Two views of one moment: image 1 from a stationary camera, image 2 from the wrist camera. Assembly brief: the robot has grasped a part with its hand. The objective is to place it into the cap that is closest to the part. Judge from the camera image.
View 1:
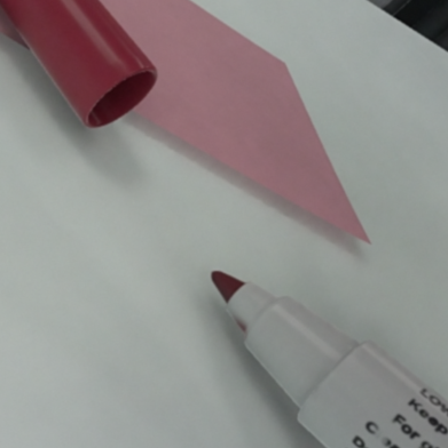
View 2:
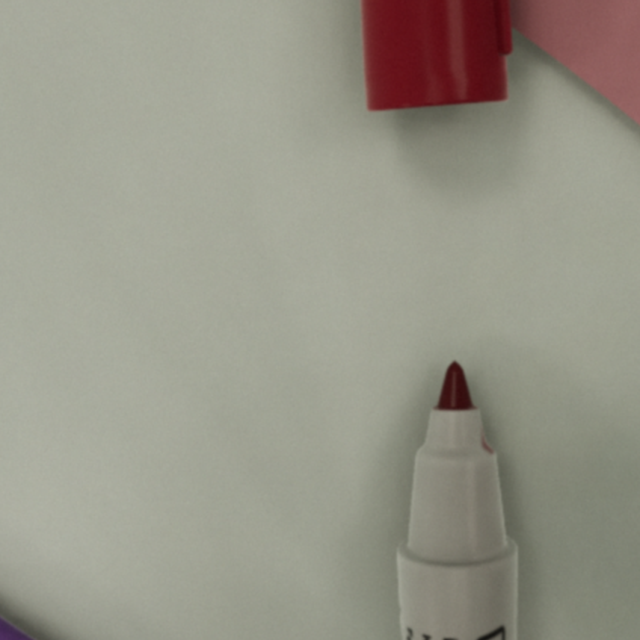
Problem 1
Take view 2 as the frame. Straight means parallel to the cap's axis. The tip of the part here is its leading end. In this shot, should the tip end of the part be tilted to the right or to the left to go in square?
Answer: It should be tilted to the left.

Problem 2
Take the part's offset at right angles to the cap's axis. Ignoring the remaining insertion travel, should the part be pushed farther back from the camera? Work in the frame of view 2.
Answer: No.

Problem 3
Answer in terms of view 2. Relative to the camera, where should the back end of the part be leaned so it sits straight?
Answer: Away from the camera
